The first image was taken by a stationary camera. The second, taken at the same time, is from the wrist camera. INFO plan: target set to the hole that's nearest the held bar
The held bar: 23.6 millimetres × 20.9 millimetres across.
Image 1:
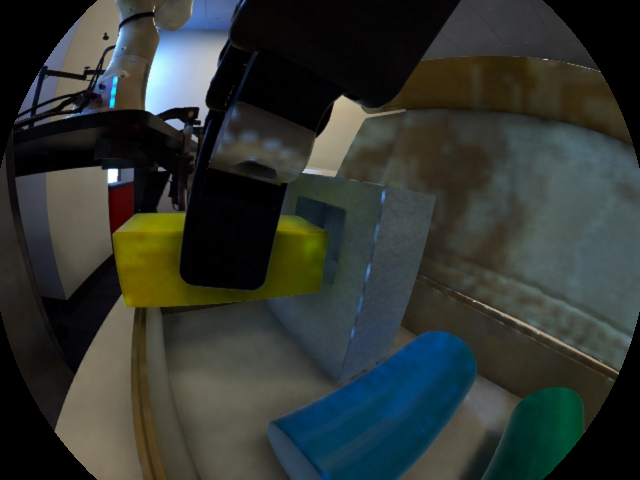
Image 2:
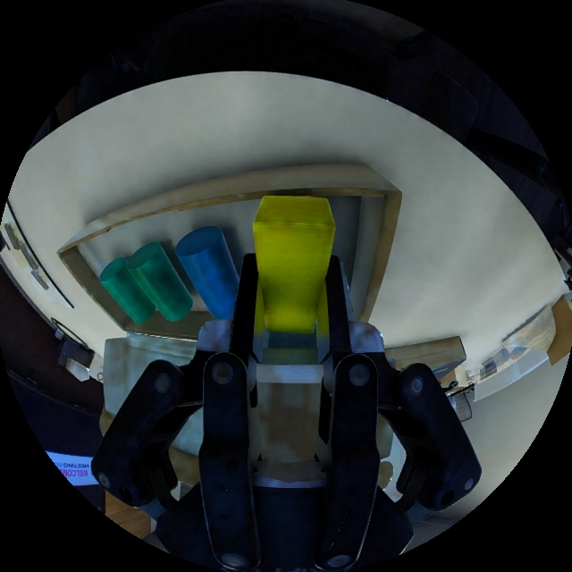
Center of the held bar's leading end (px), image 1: (308, 251)
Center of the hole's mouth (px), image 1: (313, 236)
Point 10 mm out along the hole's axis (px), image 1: (288, 238)
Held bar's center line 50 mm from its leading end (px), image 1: (158, 255)
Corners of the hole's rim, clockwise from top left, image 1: (297, 195), (346, 209), (333, 287), (290, 256)
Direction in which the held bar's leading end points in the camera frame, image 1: [0.86, -0.01, 0.51]
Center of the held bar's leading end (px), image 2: (290, 316)
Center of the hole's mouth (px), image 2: (290, 326)
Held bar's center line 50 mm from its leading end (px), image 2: (294, 234)
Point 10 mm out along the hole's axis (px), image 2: (288, 315)
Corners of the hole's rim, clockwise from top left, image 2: (266, 306), (316, 305), (318, 348), (260, 348)
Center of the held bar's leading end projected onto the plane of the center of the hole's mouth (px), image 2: (290, 317)
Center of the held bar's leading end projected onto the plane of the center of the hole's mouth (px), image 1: (311, 250)

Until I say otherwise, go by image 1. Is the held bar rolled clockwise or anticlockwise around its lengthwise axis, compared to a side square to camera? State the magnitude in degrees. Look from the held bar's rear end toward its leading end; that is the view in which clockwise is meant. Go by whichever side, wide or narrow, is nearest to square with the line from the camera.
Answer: Clockwise, 21°

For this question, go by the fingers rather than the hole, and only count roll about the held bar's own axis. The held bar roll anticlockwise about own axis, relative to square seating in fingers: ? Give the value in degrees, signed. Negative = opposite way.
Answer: -2

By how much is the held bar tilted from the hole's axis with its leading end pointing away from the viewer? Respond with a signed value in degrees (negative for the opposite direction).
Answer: -6

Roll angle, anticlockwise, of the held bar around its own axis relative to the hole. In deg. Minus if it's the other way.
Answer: 0

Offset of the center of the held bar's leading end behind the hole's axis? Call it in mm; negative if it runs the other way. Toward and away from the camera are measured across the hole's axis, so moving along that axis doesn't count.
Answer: 2

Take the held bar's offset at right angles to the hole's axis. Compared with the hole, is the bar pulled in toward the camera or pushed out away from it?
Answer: Pushed out

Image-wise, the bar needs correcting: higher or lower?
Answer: Higher

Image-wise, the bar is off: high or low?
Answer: Low
